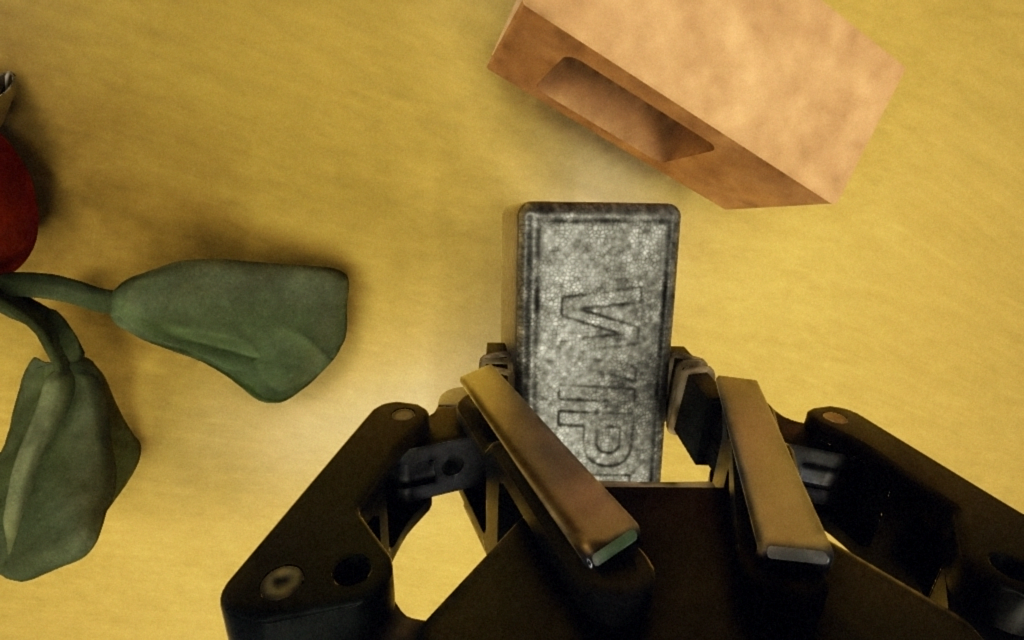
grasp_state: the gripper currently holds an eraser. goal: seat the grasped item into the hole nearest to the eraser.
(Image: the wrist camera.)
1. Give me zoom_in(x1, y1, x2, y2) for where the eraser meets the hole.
zoom_in(370, 0, 950, 580)
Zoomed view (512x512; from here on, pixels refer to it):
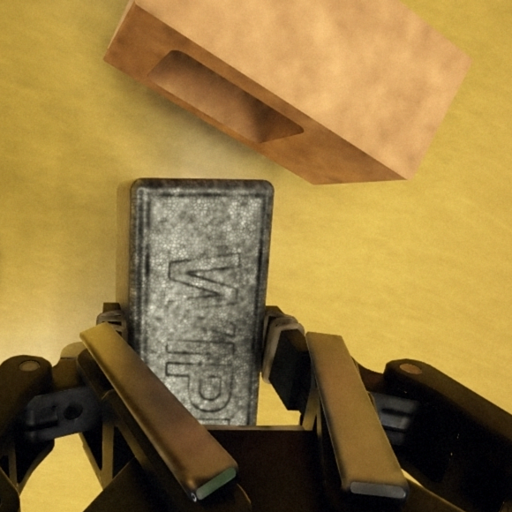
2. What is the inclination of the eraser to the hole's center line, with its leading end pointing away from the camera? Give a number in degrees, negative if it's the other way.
-9
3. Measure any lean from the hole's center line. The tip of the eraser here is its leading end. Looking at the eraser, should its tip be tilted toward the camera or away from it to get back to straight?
away
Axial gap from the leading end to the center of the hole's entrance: 28.2 mm
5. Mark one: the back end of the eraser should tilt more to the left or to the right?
left
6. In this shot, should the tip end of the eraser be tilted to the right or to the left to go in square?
It should be tilted to the right.
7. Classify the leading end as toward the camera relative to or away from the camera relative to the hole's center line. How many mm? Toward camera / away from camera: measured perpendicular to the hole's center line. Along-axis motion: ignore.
Away, 0.2 mm
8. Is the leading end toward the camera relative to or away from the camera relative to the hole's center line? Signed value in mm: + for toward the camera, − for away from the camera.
-0.2
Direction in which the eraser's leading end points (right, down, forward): [0.01, -0.98, -0.20]
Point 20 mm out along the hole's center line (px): (197, 155)
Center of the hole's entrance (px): (222, 102)
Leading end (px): (191, 179)
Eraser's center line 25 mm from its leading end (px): (189, 249)
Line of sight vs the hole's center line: 69°
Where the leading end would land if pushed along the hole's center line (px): (226, 104)
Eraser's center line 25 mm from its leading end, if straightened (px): (161, 243)
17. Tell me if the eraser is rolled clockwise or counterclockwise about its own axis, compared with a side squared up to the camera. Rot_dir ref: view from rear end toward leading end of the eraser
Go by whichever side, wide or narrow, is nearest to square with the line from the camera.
Clockwise
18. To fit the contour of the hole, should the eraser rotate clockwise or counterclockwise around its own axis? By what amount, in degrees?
Clockwise, 1°
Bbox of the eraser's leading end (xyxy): [118, 176, 275, 180]
